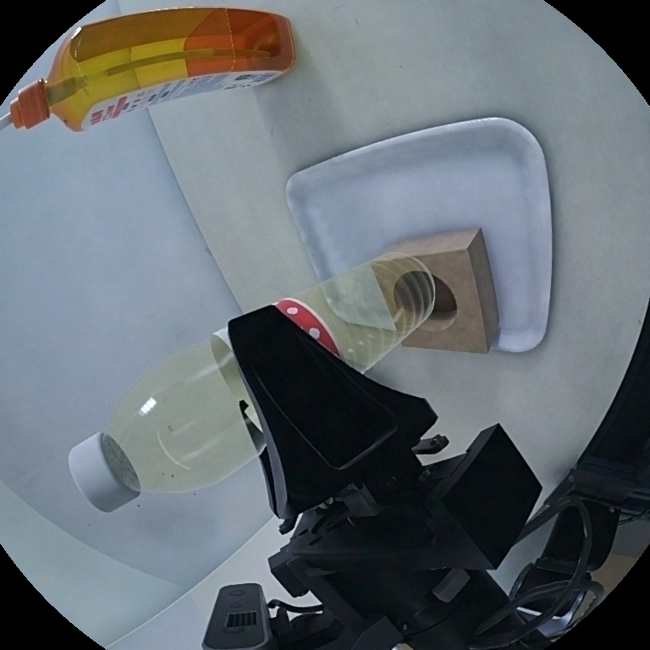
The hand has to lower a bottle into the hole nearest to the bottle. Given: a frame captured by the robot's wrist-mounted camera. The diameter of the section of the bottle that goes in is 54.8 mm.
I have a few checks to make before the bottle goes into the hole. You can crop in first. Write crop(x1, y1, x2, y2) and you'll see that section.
crop(120, 220, 490, 590)
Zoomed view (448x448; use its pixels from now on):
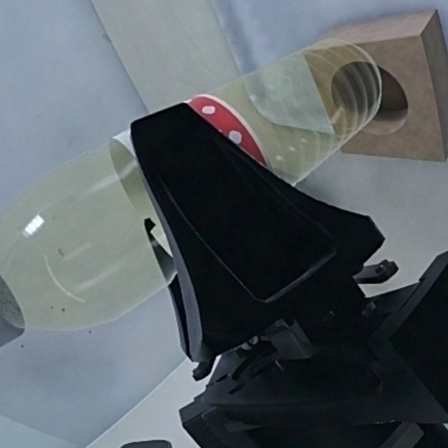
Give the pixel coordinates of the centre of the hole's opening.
(368, 100)
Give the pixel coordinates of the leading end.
(348, 78)
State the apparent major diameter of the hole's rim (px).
85
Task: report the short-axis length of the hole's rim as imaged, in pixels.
64
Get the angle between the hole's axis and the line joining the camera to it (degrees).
41
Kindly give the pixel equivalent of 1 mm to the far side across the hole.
1.1
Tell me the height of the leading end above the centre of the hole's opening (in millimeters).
10
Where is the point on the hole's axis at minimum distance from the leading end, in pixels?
(361, 108)
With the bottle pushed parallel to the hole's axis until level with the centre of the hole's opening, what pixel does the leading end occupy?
(355, 70)
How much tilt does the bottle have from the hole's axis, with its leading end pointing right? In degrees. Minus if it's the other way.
8
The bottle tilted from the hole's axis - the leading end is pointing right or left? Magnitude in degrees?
8° right
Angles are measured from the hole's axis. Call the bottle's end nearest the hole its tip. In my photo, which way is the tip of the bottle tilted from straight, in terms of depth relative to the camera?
Away from the camera
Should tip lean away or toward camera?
toward
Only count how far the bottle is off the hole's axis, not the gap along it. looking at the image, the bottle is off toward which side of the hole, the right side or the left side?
the left side
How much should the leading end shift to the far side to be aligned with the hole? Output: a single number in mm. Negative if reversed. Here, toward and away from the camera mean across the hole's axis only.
12
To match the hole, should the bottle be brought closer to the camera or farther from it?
Farther
